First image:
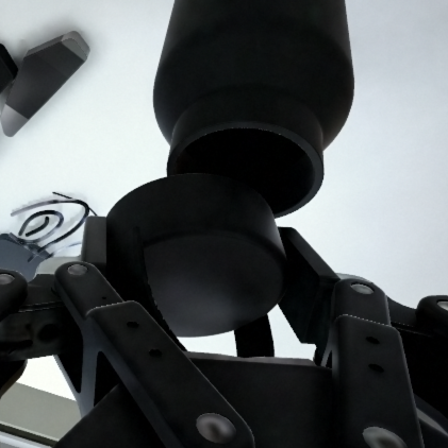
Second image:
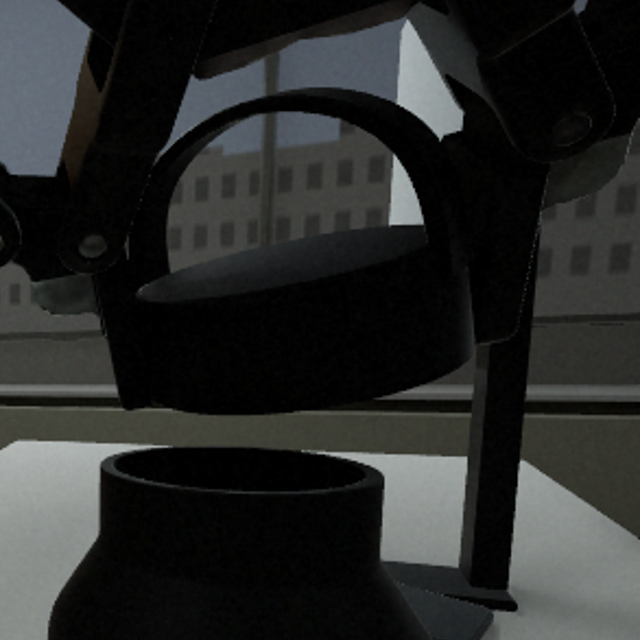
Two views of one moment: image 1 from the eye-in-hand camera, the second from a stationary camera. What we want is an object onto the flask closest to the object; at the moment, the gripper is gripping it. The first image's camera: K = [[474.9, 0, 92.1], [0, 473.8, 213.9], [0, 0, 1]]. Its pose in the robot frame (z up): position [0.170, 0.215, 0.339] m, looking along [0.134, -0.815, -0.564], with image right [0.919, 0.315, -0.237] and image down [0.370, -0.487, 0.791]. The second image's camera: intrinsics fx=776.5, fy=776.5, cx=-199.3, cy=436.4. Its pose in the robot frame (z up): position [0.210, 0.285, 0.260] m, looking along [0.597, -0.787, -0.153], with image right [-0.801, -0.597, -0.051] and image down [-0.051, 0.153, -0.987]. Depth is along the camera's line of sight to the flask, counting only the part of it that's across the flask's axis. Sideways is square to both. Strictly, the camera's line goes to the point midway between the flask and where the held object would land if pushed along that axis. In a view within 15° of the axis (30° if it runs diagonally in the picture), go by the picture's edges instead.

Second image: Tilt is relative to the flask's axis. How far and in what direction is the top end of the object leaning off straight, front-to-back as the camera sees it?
11° toward the camera
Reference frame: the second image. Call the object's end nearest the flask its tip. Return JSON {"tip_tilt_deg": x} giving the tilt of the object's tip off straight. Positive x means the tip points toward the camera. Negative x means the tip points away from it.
{"tip_tilt_deg": -11}
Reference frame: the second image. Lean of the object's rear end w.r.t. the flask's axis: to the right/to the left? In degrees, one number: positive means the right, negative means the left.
-9
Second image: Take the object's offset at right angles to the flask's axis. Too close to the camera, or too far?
Too far.
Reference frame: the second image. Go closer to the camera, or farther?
Closer.
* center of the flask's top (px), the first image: (241, 177)
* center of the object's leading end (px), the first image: (185, 236)
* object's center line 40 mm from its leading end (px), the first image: (198, 337)
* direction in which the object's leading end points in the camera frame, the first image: [0.04, -0.71, 0.70]
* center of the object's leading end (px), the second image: (294, 369)
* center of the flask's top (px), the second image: (231, 466)
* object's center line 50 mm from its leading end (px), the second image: (261, 136)
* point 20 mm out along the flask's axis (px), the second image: (234, 371)
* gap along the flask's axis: 19 mm
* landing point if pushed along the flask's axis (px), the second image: (290, 454)
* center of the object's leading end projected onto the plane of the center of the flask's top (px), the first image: (191, 195)
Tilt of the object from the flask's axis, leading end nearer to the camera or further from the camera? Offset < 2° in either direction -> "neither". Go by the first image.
further
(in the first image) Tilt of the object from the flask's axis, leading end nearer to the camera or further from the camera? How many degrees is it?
further, 7°
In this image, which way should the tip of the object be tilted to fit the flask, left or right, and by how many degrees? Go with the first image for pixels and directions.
Right, 12 degrees
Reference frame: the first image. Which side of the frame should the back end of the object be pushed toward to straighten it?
Left
